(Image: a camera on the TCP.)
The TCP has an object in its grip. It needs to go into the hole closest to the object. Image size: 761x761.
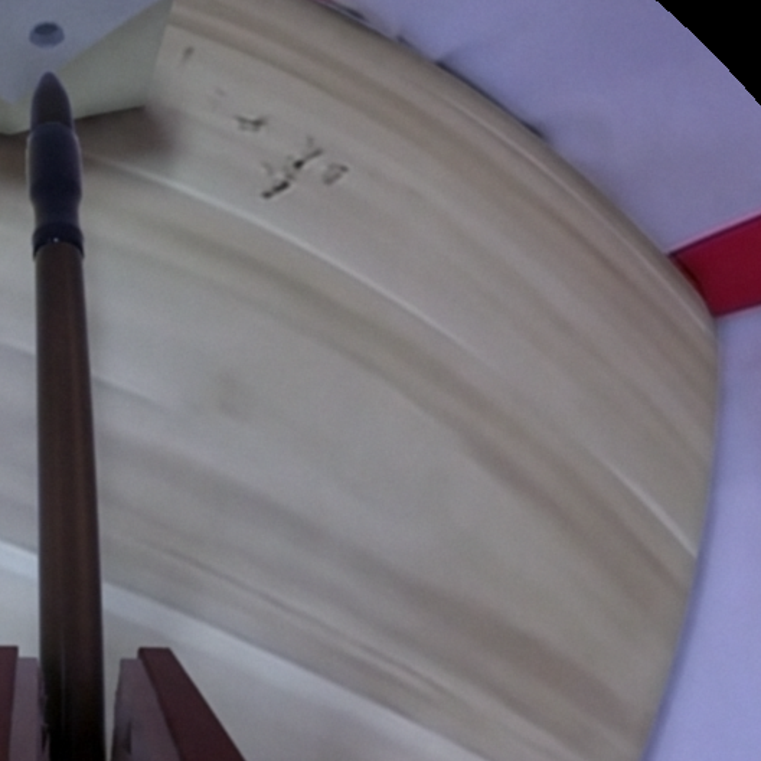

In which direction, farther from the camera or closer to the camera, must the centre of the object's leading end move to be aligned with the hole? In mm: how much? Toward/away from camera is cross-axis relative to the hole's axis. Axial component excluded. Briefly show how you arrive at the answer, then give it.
Leading end at (48, 71), hole at (46, 35)
Gap along the axis ≈ 18.2 mm
Pushed straight in, it lands at (43, 44)
Its miss has a component of 8.7 px farther from the camera
Scale that way ≈ 3.17 px/mm
Offset = 8.7 / 3.17 = 2.7 mm
Final answer: closer, 2.7 mm
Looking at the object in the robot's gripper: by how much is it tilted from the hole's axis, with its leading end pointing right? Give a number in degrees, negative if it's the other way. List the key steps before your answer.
Leading end at (48, 71)
50 mm back along its center line: (54, 178)
If it were straight, that would be at (66, 181)
The difference has a component of 11.0 px left
At about 5.58 px/mm, that's 11.0 / 5.58 = 2.0 mm
Its back end leans asin(2.0 / 50) = 2° that way, so its leading end points right
Final answer: 2
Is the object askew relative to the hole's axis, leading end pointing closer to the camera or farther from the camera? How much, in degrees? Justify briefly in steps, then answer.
If it were straight, the object would be seen about 26° from end-on
It's seen about 25° from end-on
Its back end leans 26 - 25 = 1° closer to the camera, so its leading end points farther from the camera
Final answer: farther, 1°
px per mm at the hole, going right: 4.2
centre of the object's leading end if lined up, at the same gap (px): (51, 61)
